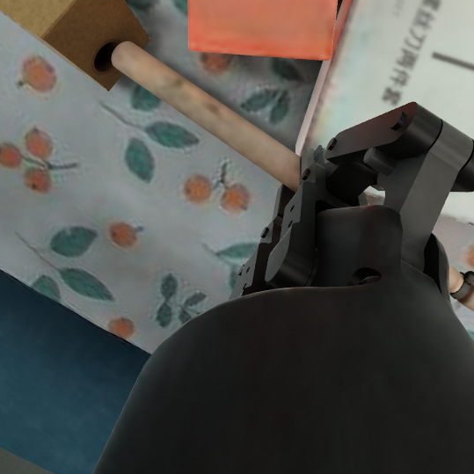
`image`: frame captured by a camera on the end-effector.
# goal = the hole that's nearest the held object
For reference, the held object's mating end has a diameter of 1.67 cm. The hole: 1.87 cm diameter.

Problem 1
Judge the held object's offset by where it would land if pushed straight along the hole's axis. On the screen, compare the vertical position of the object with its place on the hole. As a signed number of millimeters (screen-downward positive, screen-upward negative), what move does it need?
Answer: +5.9 mm

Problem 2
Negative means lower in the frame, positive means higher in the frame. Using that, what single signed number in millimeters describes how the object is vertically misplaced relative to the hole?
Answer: +5.9 mm

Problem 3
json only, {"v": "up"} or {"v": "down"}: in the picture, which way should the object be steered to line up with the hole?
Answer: {"v": "down"}
